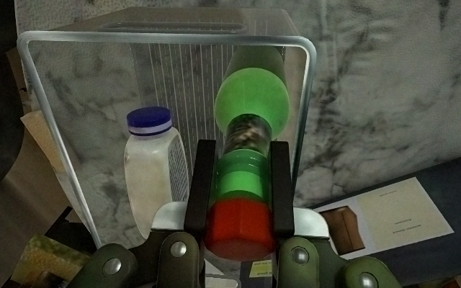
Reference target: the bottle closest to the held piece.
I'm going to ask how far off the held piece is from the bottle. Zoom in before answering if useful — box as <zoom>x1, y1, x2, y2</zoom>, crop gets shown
<zoom>210, 150, 320, 260</zoom>
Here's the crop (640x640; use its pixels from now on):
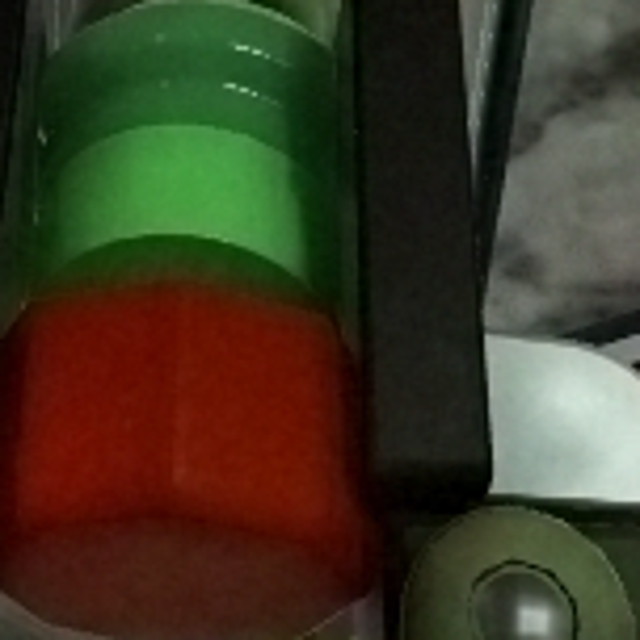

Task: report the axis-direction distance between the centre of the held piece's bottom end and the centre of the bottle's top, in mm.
4.0 mm

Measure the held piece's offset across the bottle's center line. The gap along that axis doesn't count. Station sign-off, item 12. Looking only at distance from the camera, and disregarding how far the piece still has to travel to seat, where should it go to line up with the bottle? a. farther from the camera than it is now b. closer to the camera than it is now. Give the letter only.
a

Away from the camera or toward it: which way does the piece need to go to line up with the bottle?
away

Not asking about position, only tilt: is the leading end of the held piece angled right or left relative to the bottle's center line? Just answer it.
Left

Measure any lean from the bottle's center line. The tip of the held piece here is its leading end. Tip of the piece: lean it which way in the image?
Right

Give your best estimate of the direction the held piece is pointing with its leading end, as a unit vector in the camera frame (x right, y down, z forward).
[0.06, -0.76, 0.65]

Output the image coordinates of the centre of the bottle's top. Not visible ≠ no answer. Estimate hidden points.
(180, 358)

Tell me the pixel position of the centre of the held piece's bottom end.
(177, 375)

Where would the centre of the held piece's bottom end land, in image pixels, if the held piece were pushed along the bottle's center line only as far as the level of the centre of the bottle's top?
(182, 329)

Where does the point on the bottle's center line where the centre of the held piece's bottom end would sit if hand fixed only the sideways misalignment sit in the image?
(175, 404)

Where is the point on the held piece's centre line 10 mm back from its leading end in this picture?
(171, 529)

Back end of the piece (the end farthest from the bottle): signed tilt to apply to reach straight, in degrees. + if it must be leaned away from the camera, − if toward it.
-17.0°

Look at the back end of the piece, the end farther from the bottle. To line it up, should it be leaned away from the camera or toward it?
Toward it
